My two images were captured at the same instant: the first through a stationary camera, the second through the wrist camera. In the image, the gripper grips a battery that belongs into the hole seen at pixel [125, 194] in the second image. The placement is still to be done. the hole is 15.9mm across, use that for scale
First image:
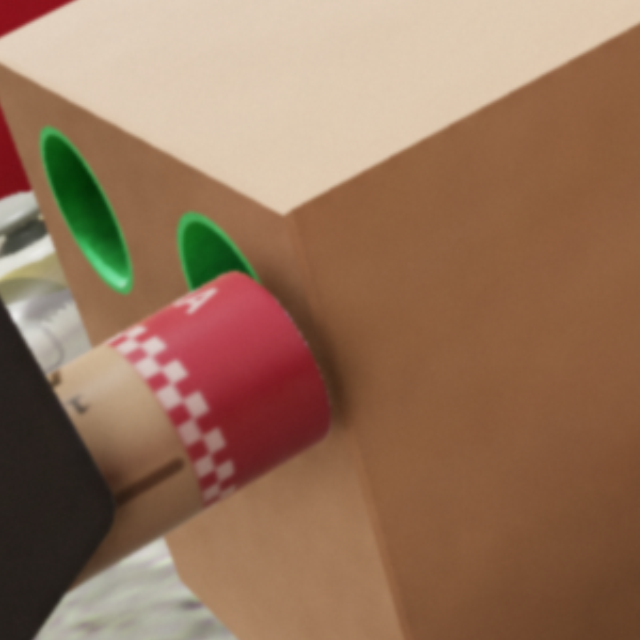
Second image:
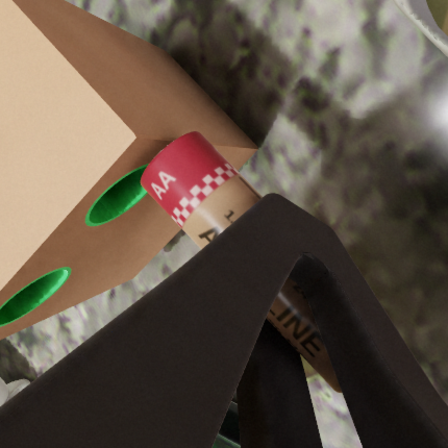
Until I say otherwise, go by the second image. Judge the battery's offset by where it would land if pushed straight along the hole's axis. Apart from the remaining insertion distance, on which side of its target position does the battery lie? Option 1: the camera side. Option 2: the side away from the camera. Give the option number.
1
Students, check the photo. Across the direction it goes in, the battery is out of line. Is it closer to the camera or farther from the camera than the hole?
Closer
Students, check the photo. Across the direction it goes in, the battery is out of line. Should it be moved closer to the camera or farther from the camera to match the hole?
Farther
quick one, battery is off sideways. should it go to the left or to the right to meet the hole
to the left
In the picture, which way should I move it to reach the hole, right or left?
left
